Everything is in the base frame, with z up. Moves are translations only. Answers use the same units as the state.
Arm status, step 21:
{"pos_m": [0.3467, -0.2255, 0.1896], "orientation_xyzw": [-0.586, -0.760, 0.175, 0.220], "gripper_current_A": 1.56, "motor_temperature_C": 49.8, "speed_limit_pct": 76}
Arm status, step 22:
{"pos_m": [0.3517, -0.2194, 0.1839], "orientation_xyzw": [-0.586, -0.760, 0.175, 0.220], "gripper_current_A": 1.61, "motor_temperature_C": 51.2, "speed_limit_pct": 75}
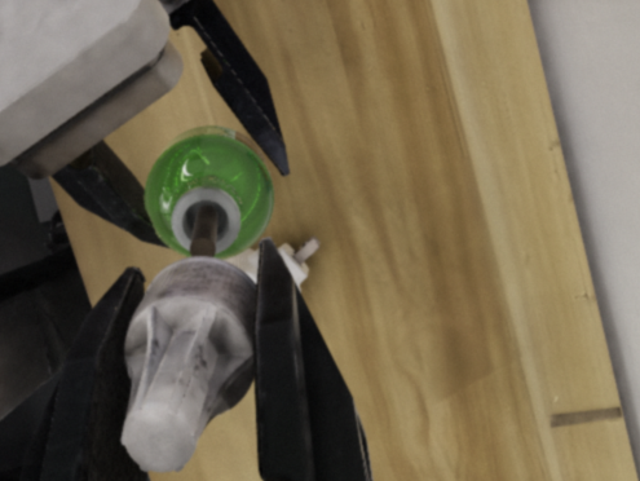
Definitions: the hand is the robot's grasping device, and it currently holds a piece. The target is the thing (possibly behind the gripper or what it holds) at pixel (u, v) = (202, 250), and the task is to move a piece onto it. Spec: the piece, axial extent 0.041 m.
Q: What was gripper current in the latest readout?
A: 1.61 A
